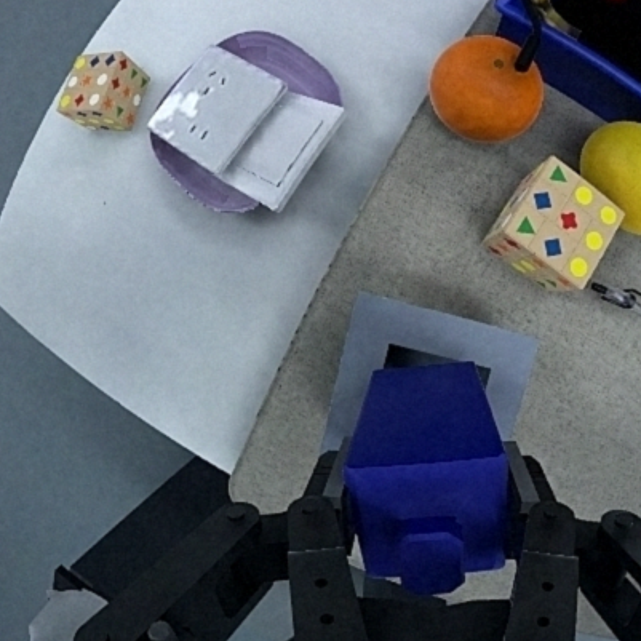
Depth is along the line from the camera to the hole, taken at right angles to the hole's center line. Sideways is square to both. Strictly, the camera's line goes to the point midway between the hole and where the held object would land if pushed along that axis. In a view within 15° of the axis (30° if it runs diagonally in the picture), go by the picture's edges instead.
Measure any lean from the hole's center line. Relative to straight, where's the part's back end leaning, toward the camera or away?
It's leaning away from the camera.

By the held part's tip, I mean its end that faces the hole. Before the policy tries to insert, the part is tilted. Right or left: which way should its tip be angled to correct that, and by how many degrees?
Left, 8 degrees

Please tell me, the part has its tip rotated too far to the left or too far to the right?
Too far to the right.

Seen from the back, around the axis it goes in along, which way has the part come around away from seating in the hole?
Counterclockwise

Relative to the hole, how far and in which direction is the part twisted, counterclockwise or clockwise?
It's twisted 21° counterclockwise.

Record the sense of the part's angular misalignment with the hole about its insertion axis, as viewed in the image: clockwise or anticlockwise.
anticlockwise

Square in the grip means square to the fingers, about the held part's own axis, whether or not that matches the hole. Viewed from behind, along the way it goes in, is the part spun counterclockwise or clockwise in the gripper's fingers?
counterclockwise

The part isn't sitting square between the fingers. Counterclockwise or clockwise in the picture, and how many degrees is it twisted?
Counterclockwise, 7°

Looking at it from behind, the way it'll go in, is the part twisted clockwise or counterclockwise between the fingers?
counterclockwise
